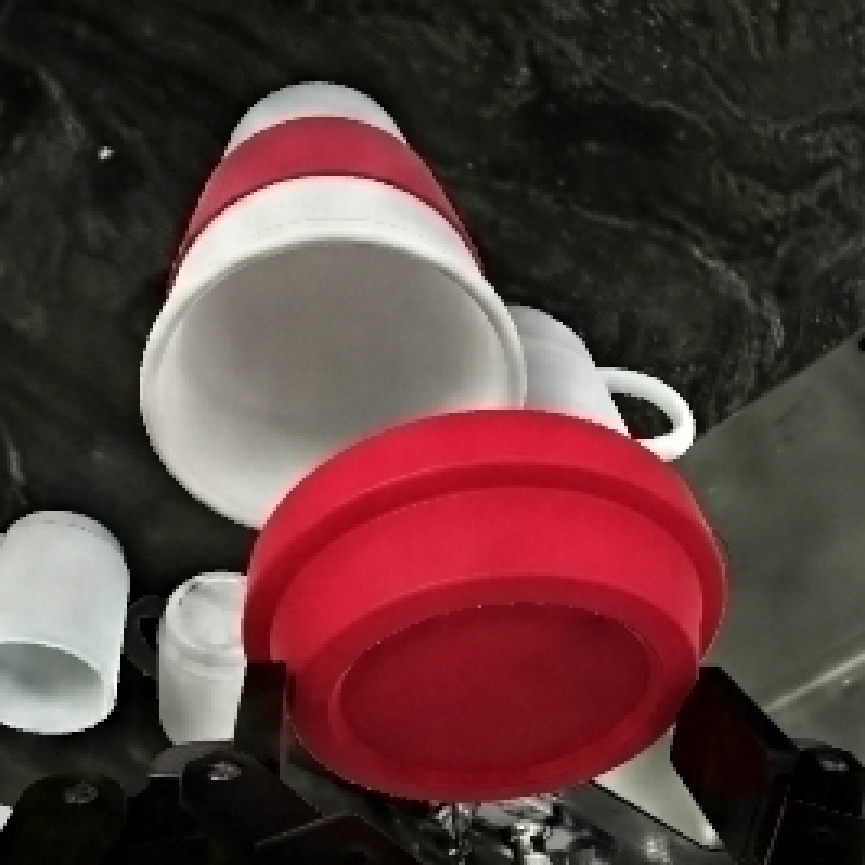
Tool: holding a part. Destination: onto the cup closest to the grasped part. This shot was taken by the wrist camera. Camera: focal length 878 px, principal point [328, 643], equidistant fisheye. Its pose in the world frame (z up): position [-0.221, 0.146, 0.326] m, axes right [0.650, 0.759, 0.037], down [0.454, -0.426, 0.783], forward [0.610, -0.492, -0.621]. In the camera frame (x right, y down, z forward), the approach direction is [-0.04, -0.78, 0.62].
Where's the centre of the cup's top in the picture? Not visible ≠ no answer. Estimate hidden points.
[334, 406]
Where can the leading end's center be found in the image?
[480, 589]
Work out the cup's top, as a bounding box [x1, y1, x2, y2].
[140, 231, 525, 542]
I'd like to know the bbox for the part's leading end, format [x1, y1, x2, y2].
[248, 407, 703, 713]
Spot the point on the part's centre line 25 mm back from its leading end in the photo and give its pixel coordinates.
[495, 692]
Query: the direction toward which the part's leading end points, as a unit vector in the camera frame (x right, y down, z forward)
[0.00, -0.80, 0.60]
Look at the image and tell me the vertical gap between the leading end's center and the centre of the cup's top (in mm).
47.5 mm
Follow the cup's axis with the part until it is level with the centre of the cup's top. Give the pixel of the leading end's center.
[450, 443]
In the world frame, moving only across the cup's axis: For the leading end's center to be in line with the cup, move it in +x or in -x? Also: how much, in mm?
-x, 26.8 mm
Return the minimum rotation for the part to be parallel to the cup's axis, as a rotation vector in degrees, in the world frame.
[-2, 0, 0]
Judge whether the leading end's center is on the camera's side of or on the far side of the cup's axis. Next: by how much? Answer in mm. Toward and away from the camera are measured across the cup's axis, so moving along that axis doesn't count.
Far side, 15.9 mm
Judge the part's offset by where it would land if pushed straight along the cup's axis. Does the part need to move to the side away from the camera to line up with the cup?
No
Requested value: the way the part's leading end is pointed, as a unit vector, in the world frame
[0.00, 0.04, -1.00]
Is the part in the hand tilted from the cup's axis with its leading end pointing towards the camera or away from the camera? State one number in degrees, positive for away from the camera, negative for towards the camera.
-1
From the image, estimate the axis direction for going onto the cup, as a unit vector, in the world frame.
[0.00, 0.00, -1.00]
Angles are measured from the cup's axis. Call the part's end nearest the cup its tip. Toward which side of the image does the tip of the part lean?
Right
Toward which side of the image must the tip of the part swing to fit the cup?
Left
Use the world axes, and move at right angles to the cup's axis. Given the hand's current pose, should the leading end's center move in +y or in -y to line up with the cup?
-y
